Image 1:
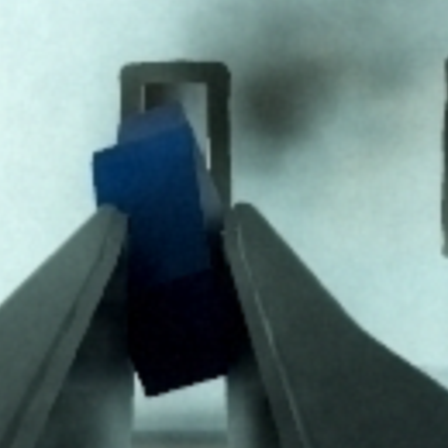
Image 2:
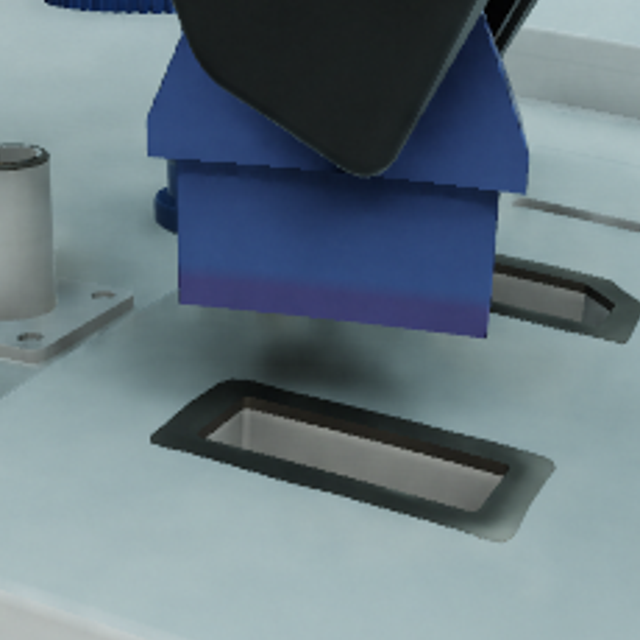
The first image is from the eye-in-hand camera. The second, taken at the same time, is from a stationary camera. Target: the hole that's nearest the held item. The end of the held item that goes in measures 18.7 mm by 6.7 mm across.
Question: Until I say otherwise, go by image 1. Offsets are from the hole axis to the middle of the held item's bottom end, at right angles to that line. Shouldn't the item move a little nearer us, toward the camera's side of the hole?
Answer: No
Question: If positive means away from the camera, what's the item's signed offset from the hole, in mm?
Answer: -1.9 mm
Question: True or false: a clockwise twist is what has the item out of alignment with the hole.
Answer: False
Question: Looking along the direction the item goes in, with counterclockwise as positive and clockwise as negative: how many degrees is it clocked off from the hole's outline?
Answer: 19°
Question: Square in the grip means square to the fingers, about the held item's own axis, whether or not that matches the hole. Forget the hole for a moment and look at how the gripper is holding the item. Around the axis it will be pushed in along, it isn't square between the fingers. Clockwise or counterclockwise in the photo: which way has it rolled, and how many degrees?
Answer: counterclockwise, 19 degrees
